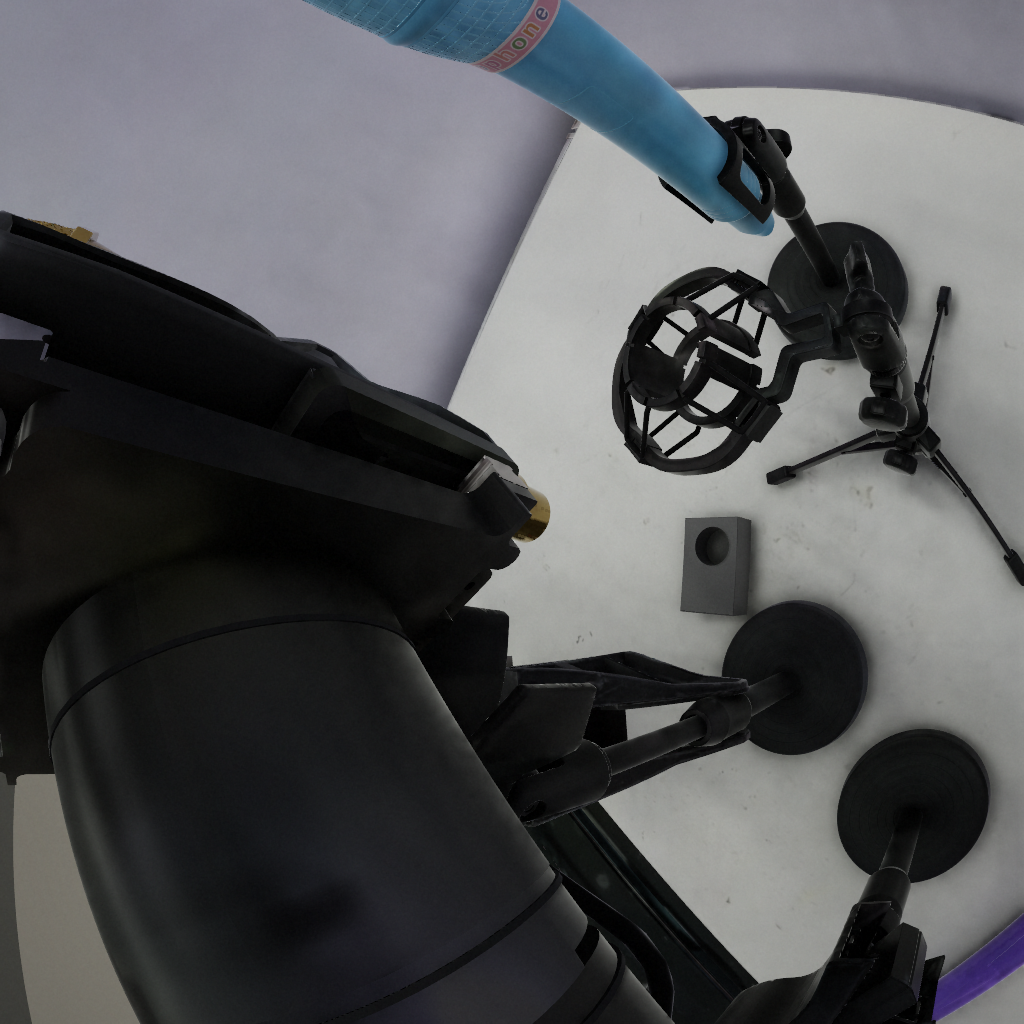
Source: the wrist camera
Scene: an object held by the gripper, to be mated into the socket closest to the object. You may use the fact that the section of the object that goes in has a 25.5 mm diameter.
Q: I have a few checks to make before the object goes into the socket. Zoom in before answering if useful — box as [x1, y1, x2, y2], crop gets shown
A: [490, 380, 800, 690]
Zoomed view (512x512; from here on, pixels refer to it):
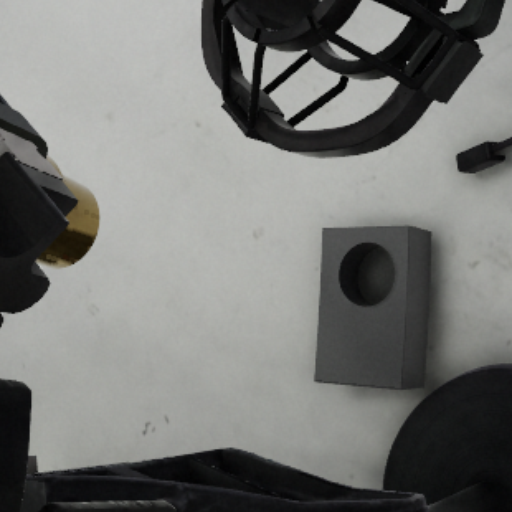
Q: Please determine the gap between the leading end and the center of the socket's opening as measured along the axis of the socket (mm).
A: 182.0
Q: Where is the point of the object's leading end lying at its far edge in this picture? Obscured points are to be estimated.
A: x=31, y=219
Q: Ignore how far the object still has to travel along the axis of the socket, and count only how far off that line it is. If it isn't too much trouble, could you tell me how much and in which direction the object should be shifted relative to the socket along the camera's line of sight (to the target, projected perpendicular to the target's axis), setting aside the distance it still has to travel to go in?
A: 1.5 mm toward the camera
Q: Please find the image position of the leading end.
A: x=64, y=225
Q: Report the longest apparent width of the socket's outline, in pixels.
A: 64
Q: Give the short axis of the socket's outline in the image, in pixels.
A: 56
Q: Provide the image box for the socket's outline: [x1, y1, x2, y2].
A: [338, 242, 394, 306]
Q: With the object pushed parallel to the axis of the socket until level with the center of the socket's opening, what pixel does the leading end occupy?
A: x=363, y=271
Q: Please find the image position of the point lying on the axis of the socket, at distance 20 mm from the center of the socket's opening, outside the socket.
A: x=345, y=271
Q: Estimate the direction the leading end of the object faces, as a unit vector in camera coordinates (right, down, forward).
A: [0.61, 0.25, 0.75]
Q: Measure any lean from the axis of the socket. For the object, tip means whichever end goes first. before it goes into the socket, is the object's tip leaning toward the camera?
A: no
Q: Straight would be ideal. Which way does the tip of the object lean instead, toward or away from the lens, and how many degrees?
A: Away from the lens, 9°
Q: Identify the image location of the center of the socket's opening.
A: x=366, y=274
